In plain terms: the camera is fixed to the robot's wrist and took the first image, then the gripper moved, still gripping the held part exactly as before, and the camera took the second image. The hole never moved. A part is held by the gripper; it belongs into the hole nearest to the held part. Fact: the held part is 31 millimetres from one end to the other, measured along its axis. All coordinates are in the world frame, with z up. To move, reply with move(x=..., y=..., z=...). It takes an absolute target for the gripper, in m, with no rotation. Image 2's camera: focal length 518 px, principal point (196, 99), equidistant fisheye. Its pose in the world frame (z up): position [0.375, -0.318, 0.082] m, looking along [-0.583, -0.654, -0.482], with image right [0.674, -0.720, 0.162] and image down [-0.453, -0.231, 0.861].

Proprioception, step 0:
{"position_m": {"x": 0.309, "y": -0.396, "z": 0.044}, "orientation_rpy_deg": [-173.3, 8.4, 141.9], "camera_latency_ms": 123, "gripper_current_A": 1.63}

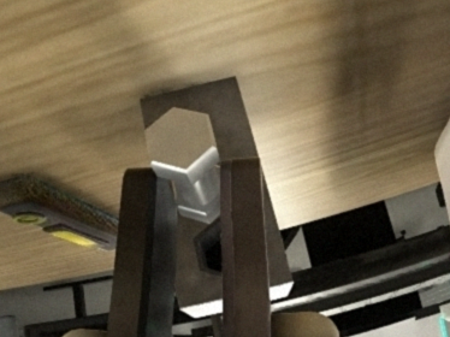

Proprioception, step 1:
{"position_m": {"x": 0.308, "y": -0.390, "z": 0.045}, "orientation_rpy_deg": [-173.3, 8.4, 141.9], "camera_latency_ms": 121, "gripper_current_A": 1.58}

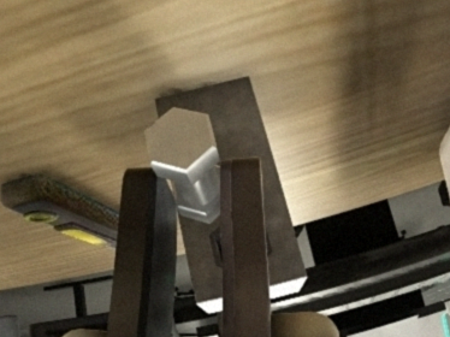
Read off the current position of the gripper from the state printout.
{"x": 0.308, "y": -0.390, "z": 0.045}
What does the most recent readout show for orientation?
[-173.3, 8.4, 141.9]
